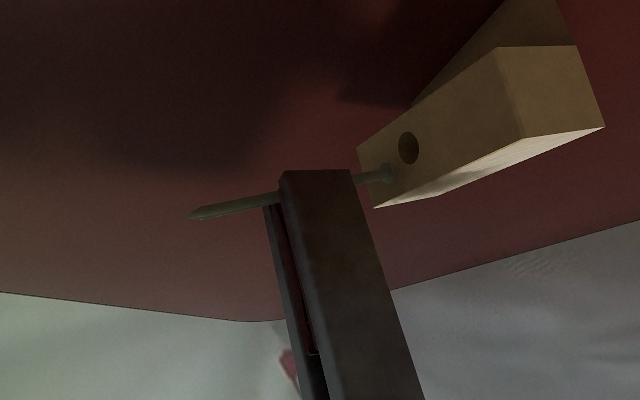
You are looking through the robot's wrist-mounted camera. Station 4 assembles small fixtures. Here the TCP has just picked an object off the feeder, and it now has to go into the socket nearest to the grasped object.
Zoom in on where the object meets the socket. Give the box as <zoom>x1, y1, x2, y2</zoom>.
<zoom>340, 110, 480, 250</zoom>
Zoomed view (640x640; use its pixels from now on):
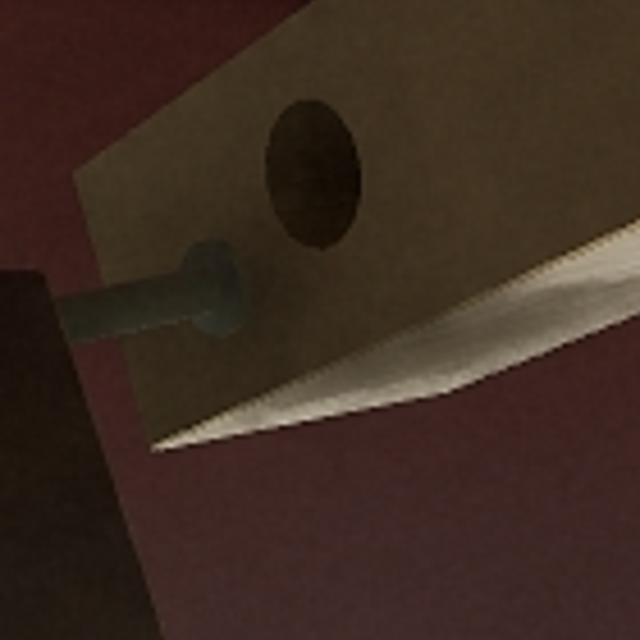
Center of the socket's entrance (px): (312, 174)
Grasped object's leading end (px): (221, 286)
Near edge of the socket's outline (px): (360, 165)
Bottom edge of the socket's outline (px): (322, 250)
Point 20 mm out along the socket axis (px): (29, 213)
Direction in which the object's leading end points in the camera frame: [0.83, -0.19, 0.51]
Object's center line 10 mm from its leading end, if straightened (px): (85, 308)
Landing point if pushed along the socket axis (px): (269, 278)
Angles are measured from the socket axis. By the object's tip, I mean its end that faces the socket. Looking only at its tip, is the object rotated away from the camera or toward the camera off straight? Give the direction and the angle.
Away from the camera, 4°
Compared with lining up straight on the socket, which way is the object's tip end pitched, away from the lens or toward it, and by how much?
Away from the lens, 4°
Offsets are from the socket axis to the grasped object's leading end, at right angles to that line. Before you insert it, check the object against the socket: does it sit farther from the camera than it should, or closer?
Farther
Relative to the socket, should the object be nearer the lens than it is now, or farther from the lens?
Nearer
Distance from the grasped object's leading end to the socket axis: 8.2 mm
